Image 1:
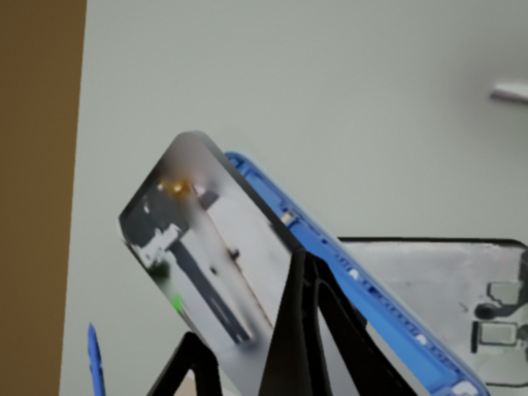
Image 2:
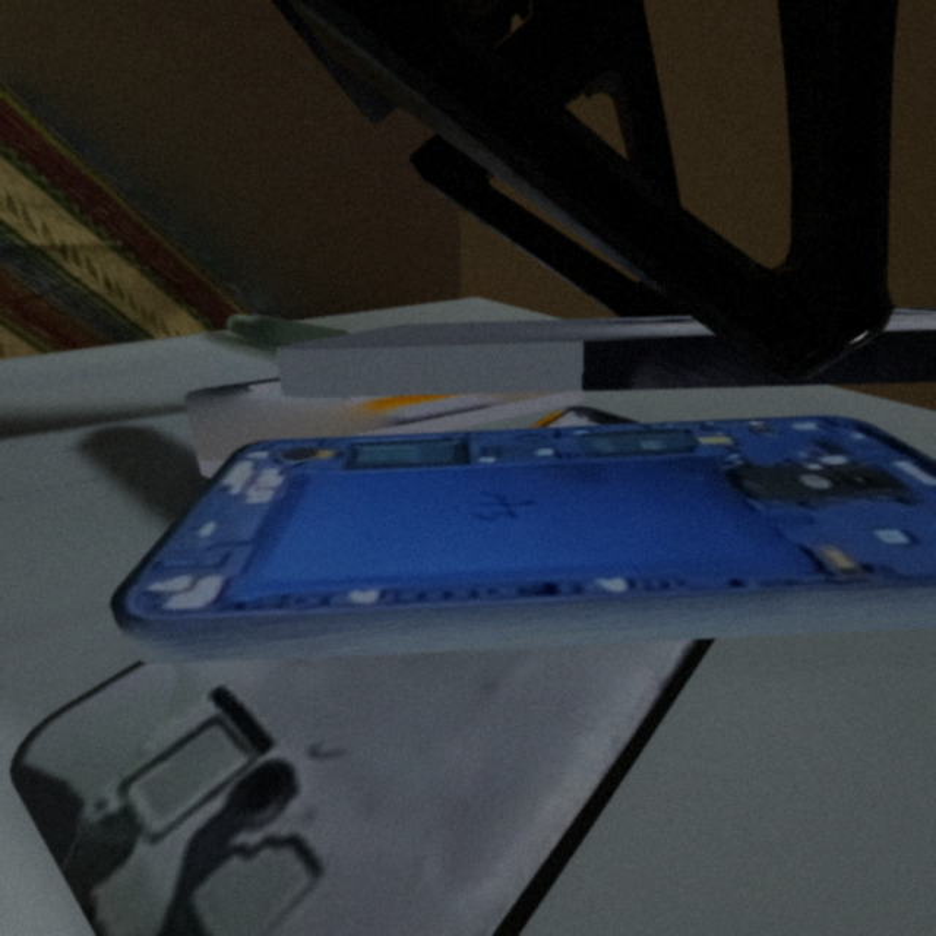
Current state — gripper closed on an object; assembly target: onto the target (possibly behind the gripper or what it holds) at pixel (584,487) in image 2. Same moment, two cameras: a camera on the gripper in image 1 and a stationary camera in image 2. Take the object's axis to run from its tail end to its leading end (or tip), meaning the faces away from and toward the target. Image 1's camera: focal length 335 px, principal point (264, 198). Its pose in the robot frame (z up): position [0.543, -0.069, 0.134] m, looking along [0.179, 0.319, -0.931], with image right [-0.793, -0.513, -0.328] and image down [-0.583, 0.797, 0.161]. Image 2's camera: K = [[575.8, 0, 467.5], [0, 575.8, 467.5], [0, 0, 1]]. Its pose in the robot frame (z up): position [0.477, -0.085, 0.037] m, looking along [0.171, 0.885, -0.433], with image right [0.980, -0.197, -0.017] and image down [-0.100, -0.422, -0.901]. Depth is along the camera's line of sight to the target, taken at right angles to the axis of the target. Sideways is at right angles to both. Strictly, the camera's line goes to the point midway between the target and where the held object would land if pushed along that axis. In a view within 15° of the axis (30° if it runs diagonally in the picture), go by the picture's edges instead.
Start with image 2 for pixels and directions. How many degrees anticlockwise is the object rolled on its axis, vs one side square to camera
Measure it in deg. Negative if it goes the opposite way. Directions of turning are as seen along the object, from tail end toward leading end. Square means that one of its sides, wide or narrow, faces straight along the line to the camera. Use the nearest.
18

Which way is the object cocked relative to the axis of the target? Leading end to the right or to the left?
right

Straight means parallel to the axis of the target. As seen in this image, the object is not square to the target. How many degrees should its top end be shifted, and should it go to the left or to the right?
4 degrees, to the right

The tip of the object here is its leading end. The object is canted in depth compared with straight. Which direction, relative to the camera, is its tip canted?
Toward the camera

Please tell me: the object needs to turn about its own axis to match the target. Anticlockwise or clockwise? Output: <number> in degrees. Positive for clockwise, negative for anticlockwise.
-6
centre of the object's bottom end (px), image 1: (257, 305)
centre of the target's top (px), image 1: (301, 311)
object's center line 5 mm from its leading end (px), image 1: (251, 312)
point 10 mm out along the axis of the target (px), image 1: (296, 321)
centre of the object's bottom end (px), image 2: (700, 358)
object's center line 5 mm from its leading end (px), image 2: (702, 332)
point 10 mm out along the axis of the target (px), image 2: (587, 447)
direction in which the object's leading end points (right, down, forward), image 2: [0.04, 0.96, 0.28]
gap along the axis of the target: 29.8 mm
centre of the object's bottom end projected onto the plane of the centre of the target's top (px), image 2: (679, 490)
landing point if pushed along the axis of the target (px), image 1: (276, 279)
